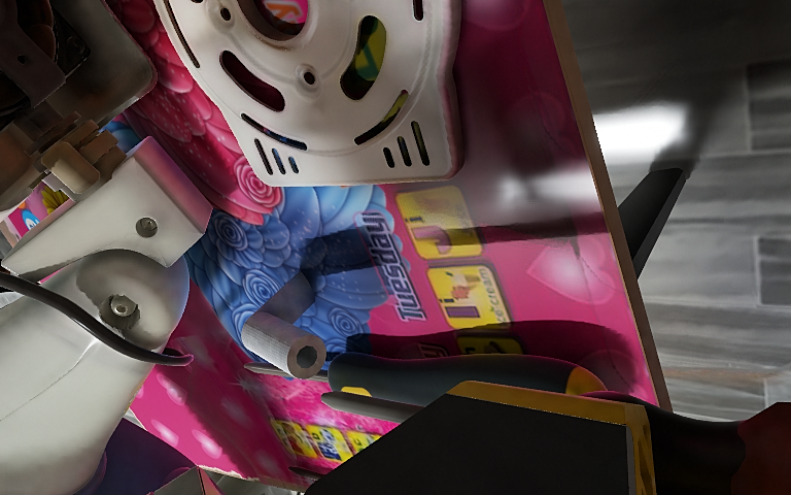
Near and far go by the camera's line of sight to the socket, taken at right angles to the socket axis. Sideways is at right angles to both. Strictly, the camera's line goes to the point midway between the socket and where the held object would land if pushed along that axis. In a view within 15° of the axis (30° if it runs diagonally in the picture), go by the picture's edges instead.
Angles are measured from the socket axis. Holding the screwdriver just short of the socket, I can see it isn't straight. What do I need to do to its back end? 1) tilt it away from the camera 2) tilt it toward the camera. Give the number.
2

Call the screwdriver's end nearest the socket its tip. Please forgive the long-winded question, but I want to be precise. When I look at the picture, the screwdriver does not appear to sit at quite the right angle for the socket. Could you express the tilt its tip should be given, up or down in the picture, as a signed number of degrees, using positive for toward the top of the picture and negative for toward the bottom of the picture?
+13.4°

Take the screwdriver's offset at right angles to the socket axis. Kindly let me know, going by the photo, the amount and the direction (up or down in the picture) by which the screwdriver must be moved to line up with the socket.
Up, 9.1 mm
